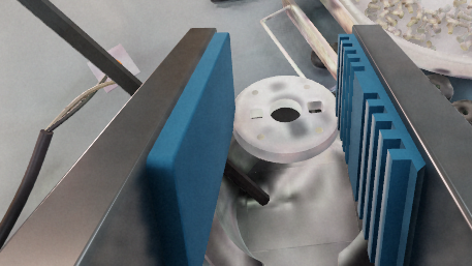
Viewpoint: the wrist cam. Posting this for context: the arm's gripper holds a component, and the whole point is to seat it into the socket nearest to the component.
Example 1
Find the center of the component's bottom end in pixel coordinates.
(285, 118)
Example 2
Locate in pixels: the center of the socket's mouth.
(290, 177)
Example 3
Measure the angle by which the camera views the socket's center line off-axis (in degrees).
20°
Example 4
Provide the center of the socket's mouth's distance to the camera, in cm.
9.2 cm
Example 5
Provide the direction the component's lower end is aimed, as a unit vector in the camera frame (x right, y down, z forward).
[0.04, 0.75, 0.66]
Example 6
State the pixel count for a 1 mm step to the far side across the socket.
4.2
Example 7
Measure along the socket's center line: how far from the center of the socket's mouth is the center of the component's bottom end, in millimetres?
6.2 mm
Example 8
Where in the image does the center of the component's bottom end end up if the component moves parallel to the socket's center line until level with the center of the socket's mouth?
(288, 130)
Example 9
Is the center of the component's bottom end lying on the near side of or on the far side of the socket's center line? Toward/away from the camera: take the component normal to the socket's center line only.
far side
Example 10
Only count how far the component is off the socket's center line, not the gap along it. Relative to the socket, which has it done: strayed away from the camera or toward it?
away
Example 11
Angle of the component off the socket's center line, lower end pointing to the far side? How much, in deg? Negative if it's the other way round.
-14
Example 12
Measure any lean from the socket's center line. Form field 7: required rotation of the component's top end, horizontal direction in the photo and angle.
Left, 9°
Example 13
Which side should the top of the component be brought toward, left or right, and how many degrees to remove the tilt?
Left, 9°
